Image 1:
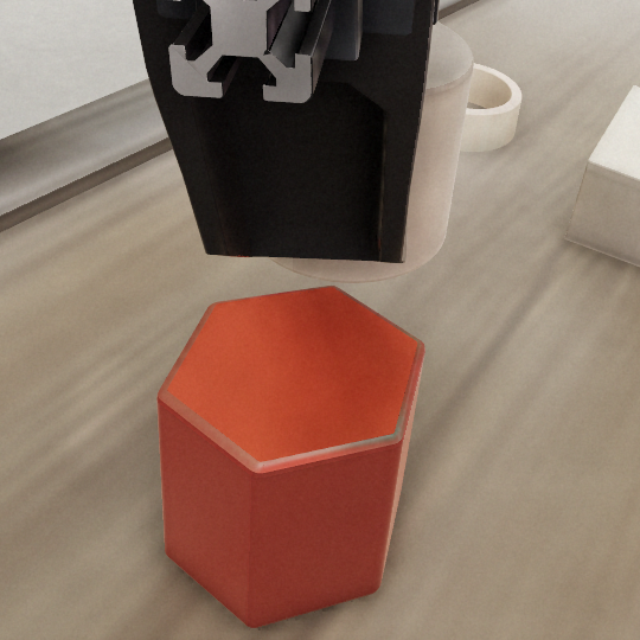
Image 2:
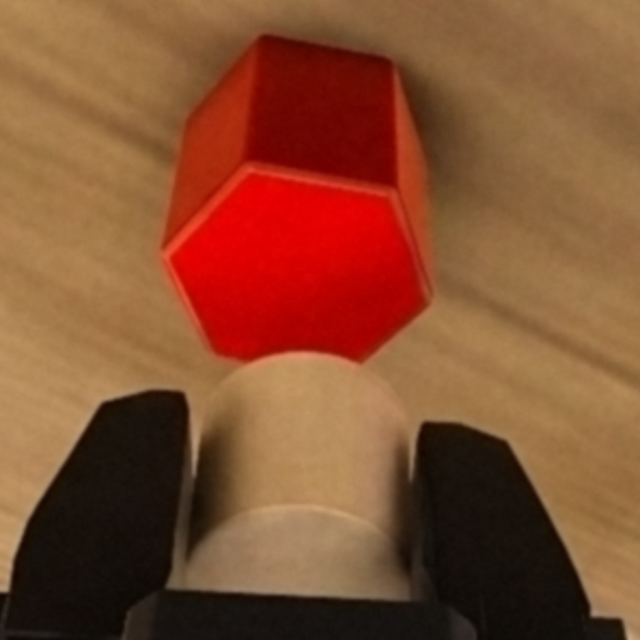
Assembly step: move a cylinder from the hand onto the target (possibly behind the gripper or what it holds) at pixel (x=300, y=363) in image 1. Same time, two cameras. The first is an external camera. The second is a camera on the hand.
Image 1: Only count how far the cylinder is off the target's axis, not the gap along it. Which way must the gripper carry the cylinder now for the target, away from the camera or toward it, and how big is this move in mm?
Toward the camera, 2.0 mm.
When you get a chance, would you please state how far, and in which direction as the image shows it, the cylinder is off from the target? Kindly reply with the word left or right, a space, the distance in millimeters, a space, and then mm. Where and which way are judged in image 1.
right 5.2 mm
